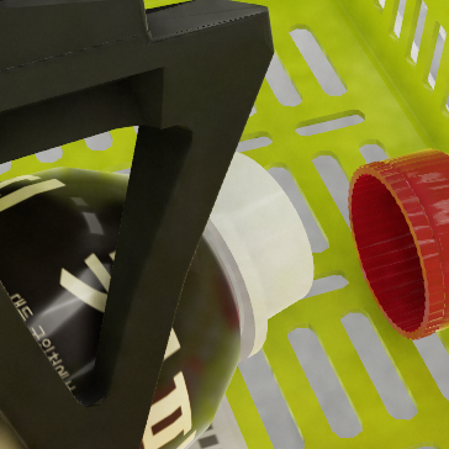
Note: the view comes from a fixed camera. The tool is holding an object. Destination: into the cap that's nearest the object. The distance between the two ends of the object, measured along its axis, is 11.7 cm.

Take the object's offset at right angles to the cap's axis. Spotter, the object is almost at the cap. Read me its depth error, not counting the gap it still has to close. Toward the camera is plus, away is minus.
+6 mm
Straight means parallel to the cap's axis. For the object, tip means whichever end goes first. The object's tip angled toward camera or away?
away
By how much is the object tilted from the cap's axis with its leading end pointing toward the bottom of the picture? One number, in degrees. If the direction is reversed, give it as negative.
-11.6
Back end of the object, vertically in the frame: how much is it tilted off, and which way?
11.6°, down
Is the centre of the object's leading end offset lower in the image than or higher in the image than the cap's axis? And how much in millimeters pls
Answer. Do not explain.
Higher, 13 mm
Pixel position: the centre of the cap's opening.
[386, 253]
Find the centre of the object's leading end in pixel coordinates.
[259, 226]
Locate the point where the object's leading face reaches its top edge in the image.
[220, 152]
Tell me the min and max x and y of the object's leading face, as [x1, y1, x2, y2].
[208, 151, 313, 300]
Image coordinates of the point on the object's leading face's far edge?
[226, 242]
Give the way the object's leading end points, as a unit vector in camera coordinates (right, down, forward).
[0.73, -0.45, 0.51]
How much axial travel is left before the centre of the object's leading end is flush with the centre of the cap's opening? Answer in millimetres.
27 mm
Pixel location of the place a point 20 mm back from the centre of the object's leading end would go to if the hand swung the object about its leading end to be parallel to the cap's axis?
[166, 254]
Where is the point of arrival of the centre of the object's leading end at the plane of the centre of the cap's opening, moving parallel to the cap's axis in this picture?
[377, 191]
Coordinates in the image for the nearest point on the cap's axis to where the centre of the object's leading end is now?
[271, 290]
